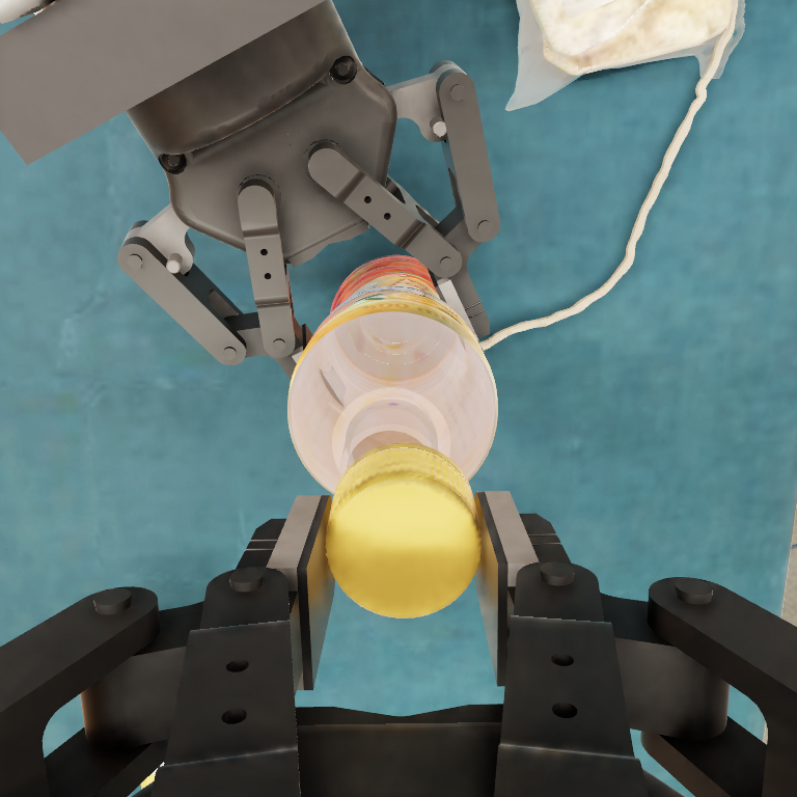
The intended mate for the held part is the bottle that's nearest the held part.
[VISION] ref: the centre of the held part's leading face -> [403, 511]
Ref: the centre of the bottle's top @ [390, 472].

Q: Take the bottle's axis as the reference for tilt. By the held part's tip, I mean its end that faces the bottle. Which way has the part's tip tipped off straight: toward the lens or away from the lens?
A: Away from the lens, by 4°.

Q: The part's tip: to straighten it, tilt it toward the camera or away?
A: Toward, by 4°.

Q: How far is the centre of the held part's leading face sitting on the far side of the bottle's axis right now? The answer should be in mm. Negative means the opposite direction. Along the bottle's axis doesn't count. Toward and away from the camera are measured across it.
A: -2

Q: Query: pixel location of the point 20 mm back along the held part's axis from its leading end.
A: [403, 549]

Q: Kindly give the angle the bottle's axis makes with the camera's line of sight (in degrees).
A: 22 degrees

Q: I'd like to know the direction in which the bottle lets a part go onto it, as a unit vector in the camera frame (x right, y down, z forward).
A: [0.01, -0.28, 0.96]

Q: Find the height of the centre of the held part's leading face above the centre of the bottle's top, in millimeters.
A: 27 mm

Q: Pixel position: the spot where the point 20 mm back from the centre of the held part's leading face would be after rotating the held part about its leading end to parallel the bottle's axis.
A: [402, 555]

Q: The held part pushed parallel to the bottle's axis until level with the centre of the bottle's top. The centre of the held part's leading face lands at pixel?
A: [404, 465]
